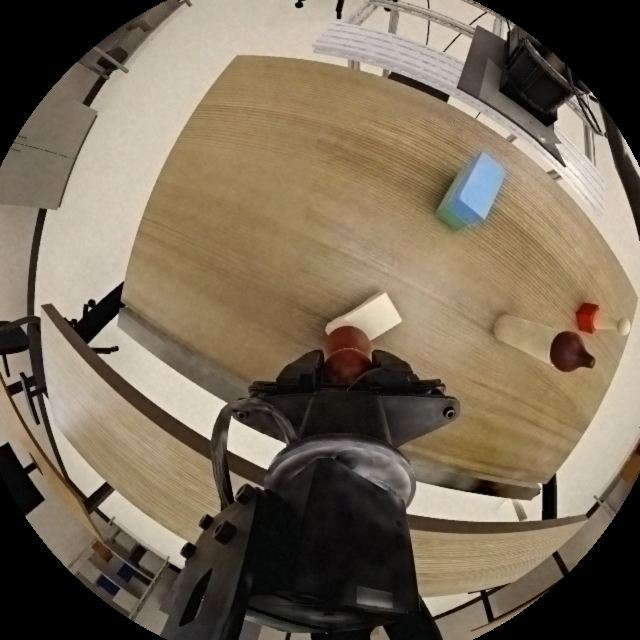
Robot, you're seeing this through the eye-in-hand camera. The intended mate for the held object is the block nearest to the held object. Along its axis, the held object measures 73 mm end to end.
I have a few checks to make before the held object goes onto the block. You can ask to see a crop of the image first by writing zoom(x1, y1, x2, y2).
zoom(260, 230, 440, 410)
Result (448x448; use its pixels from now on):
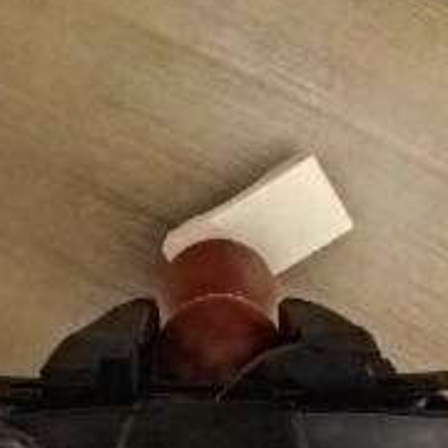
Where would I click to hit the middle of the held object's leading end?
(217, 294)
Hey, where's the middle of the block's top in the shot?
(258, 238)
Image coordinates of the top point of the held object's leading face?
(219, 237)
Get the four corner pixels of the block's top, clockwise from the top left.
(160, 249), (312, 153), (355, 226), (205, 318)
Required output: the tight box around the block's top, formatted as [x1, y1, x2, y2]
[160, 153, 355, 318]
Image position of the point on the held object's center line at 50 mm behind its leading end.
(219, 348)
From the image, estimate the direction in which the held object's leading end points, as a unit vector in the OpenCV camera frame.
[0.10, -0.16, 0.98]
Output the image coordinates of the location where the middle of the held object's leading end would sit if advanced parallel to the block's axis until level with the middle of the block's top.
(217, 287)
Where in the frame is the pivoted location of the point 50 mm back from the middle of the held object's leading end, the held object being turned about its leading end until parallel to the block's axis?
(217, 349)
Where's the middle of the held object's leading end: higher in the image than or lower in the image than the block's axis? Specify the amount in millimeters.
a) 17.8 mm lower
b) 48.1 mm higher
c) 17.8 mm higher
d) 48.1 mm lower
a
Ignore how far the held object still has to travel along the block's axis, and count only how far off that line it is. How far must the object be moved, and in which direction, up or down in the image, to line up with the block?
17.8 mm up
